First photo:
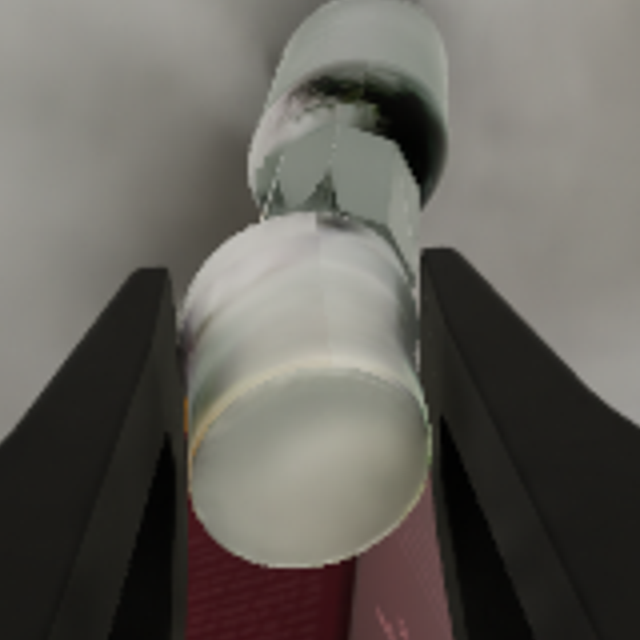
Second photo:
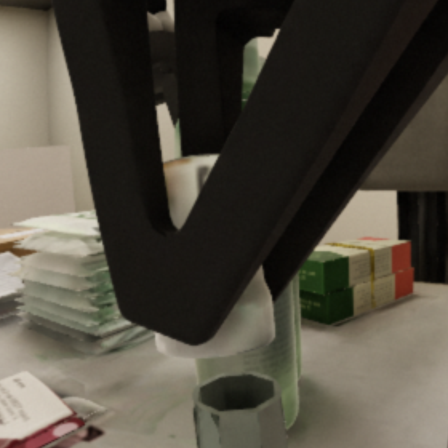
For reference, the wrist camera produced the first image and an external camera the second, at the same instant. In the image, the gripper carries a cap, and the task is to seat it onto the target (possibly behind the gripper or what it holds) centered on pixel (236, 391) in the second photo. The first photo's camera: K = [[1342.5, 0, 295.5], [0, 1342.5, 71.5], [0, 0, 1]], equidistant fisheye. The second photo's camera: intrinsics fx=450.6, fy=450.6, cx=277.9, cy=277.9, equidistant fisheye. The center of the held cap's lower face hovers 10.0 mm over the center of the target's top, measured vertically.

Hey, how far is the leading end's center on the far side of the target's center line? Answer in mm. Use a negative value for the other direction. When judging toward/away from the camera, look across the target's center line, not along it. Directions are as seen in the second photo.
-1
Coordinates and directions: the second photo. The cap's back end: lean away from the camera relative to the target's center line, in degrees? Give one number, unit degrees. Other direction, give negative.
9.3
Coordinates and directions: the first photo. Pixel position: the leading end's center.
(294,315)
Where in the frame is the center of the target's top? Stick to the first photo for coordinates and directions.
(327,284)
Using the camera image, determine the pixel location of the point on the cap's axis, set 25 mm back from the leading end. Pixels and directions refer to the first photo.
(307,443)
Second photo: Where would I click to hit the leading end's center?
(216,343)
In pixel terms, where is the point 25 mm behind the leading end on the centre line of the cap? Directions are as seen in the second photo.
(200,193)
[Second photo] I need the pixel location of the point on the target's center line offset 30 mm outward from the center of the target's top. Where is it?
(220,221)
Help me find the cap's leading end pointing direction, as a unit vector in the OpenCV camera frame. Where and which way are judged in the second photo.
[0.09, 0.99, 0.06]
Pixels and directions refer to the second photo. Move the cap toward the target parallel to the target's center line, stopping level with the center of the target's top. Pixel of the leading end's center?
(222,396)
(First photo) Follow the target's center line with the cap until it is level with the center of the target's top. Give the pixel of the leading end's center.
(304,268)
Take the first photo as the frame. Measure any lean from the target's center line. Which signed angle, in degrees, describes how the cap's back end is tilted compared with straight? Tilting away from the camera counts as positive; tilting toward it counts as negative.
-6.4°
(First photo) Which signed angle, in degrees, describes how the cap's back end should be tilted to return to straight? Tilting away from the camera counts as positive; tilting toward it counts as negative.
+6.4°
